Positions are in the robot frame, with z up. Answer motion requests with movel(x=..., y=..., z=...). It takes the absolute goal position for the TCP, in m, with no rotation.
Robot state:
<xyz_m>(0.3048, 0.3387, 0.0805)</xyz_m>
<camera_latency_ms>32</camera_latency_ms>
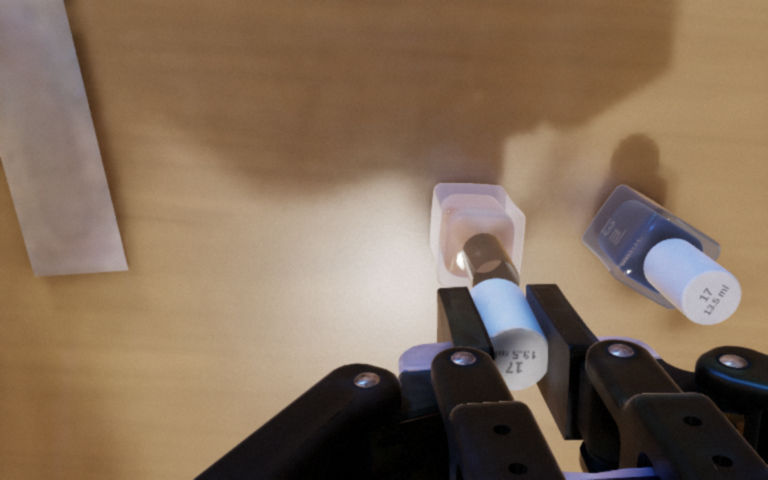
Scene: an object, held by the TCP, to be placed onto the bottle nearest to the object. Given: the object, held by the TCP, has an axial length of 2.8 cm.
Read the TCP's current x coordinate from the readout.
0.3048 m
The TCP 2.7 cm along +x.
movel(x=0.3318, y=0.3387, z=0.0805)
